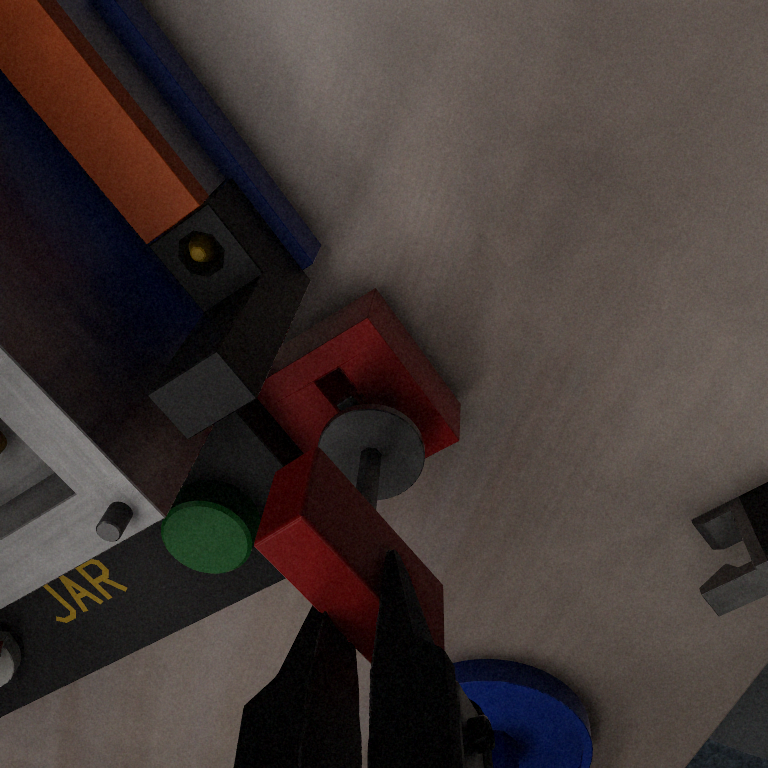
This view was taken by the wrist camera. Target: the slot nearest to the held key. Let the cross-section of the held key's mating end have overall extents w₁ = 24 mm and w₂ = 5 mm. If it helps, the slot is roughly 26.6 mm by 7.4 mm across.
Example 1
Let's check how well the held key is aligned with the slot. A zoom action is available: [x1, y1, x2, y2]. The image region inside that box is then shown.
[200, 328, 640, 768]
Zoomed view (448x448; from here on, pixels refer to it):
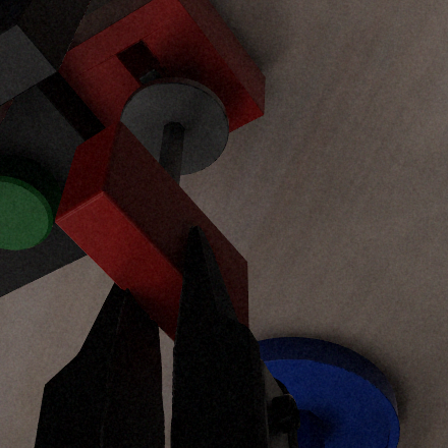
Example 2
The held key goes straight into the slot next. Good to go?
Not yet. Tilt the held key's tail end 2.3° to the left and 2.6° further from the camera, pivoting on its leading end. Turn it 2.2° clockwise, as seen from its tail end. Shift the held key 5 mm to the left. Then guide it straight in.
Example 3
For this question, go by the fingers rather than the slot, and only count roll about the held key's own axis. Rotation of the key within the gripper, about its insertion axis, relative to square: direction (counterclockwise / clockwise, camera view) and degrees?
counterclockwise, 12.8°
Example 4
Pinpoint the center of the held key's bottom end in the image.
(177, 99)
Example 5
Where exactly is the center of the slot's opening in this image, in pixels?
(160, 86)
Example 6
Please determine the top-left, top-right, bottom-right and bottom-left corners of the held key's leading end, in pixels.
(141, 70), (156, 60), (212, 127), (198, 135)
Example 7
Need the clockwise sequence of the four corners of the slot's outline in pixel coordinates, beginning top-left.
(117, 54), (141, 40), (203, 118), (178, 130)
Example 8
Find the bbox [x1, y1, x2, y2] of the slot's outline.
[117, 40, 203, 130]
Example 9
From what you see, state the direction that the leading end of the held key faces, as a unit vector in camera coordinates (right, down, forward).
[0.05, -0.46, 0.89]
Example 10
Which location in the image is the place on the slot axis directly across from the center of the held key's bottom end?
(159, 94)
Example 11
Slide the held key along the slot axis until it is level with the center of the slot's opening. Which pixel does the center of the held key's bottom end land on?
(179, 91)
